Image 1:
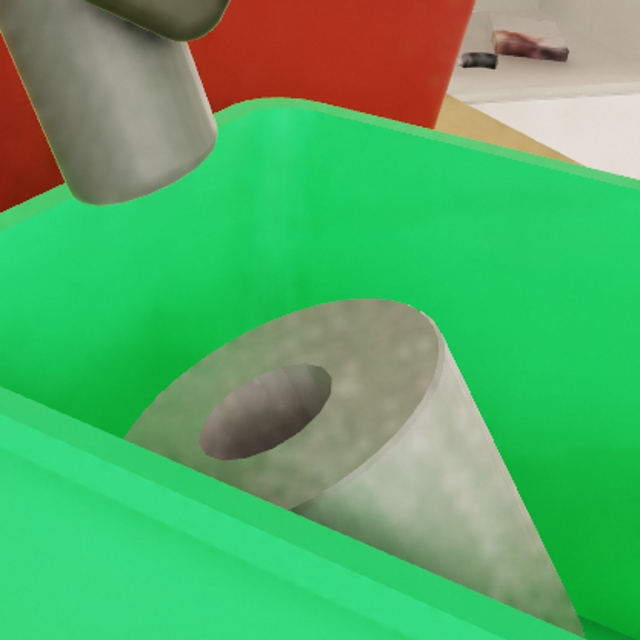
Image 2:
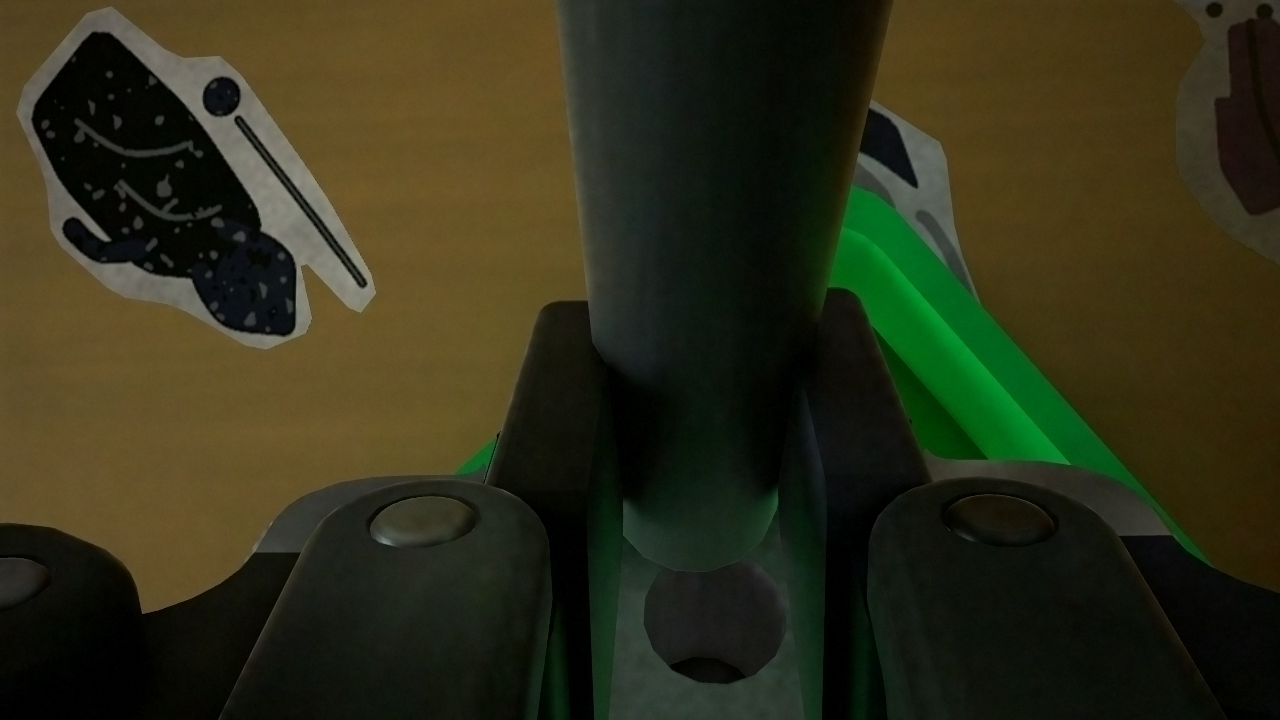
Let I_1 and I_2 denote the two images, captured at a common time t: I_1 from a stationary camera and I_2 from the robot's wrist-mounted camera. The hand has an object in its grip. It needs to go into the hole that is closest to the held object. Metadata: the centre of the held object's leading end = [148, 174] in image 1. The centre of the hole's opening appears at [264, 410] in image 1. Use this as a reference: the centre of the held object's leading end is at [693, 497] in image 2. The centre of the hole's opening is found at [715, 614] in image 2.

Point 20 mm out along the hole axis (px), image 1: [181, 270]

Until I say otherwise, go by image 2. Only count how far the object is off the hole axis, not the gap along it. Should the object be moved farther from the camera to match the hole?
Yes
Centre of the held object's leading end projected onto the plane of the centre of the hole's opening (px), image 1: [287, 414]

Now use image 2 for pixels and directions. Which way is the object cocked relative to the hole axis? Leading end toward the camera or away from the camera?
Away

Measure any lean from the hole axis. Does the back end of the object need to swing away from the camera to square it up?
Yes
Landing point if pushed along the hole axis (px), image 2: [683, 627]

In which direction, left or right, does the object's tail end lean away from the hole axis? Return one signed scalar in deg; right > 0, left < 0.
0
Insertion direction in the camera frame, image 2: [0.00, 0.56, 0.83]
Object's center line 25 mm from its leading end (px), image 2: [699, 388]
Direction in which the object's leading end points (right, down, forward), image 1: [0.39, 0.79, 0.48]
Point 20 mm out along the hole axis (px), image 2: [724, 538]
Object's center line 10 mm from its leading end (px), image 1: [110, 80]

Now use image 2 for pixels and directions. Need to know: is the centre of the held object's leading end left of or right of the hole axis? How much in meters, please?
0.0035 m left

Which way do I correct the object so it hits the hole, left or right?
right

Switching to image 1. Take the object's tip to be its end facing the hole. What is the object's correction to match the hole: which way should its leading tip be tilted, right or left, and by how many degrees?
Right, 8 degrees

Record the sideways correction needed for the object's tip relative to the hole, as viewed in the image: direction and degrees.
Right, 8°
